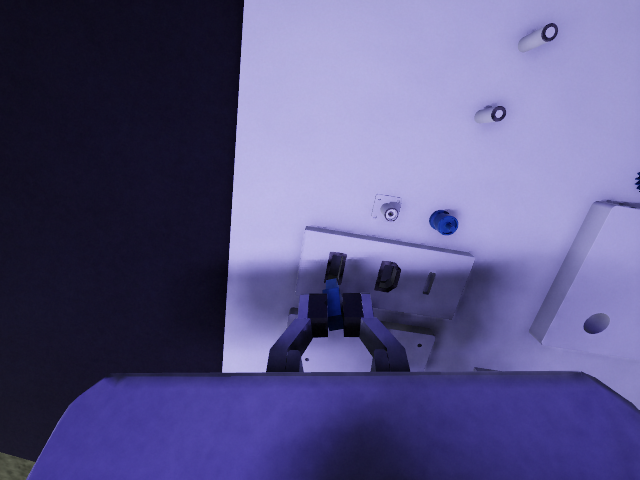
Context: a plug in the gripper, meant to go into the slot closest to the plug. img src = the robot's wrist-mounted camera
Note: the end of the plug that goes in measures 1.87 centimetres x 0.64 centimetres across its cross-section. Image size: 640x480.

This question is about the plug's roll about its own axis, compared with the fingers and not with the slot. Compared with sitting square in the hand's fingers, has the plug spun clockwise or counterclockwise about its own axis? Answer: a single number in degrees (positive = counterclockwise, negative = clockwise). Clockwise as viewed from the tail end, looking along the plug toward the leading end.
13
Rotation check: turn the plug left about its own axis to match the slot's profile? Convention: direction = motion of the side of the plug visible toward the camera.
no
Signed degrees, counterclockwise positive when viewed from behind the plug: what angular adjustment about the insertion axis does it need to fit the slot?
-24
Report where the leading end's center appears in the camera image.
(334, 291)
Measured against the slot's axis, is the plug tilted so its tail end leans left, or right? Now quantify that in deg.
left, 1°
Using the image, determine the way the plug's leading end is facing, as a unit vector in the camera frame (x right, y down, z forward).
[0.04, -0.45, 0.89]
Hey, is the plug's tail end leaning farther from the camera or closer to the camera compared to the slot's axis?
farther
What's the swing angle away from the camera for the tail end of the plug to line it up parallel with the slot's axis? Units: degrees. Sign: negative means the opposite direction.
-7
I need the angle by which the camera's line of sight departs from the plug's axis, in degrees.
37°
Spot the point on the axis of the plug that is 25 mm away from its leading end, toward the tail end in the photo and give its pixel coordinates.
(335, 320)
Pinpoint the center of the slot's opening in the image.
(335, 268)
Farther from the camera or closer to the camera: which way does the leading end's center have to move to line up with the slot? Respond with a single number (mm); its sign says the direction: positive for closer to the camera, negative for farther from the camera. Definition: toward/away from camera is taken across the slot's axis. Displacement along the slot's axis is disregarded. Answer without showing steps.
4.0
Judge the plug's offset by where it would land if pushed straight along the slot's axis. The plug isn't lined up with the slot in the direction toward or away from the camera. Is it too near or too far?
Too far
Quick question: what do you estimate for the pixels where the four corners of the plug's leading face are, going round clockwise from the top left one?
(325, 280), (336, 278), (343, 302), (333, 304)
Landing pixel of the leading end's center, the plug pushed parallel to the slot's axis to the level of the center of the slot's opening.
(333, 274)
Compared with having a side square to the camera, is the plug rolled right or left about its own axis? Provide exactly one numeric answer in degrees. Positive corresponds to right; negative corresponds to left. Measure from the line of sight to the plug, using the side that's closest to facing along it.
-13
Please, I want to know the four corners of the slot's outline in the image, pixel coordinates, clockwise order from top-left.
(332, 254), (343, 256), (338, 282), (327, 280)
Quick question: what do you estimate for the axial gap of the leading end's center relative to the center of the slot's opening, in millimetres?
23.8 mm
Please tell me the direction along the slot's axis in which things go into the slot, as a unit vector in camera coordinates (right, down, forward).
[0.02, -0.34, 0.94]
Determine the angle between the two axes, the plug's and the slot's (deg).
7°
